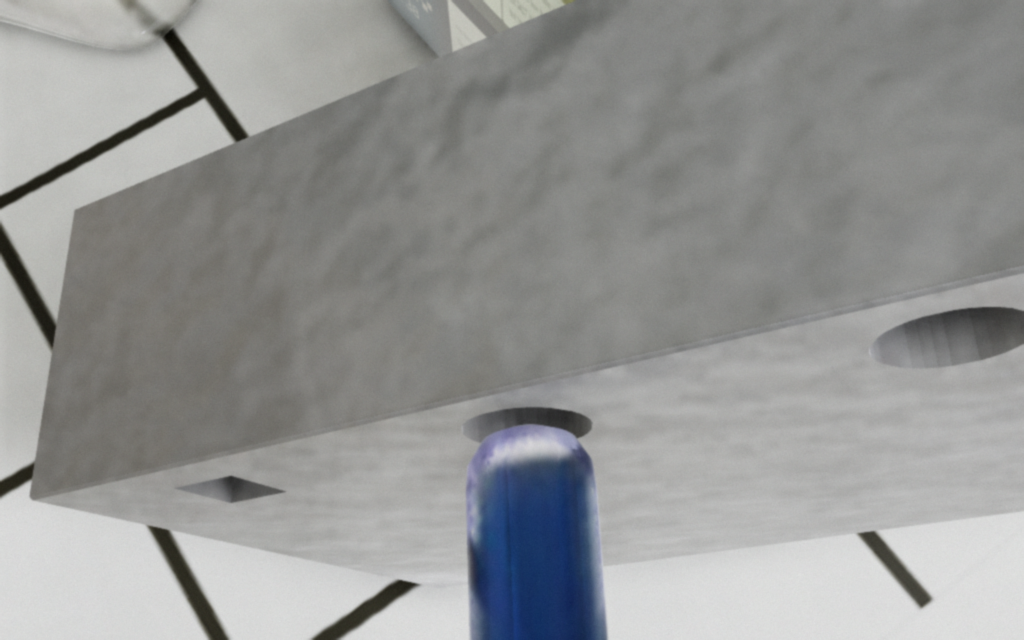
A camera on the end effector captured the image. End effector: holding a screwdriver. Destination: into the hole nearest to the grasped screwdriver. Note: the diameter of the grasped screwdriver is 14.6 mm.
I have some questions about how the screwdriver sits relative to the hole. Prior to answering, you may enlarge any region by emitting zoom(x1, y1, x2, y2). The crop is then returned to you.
zoom(280, 250, 670, 640)
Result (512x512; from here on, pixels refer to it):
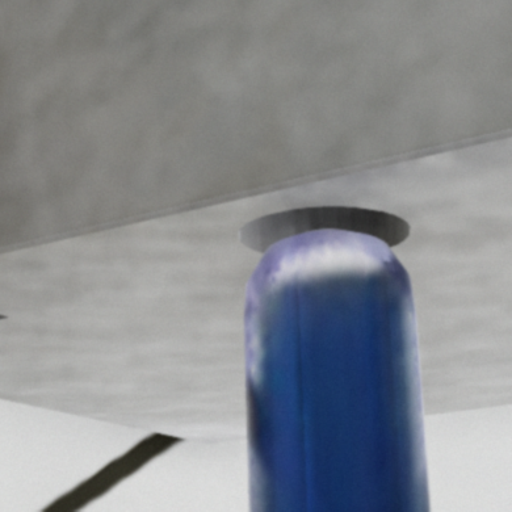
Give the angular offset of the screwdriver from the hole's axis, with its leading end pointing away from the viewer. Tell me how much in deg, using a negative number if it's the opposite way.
4
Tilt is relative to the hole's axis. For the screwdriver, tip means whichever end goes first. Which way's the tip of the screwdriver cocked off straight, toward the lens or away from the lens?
Away
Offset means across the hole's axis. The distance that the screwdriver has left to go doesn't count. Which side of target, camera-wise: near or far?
Near.
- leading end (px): [326, 241]
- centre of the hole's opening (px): [324, 234]
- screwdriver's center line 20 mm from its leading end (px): [338, 475]
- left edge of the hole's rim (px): [237, 237]
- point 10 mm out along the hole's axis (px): [328, 339]
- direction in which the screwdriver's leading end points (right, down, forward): [-0.04, -0.89, 0.46]
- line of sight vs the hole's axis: 73°
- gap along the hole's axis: 3.5 mm
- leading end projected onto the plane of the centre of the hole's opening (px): [324, 202]
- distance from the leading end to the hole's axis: 9.2 mm
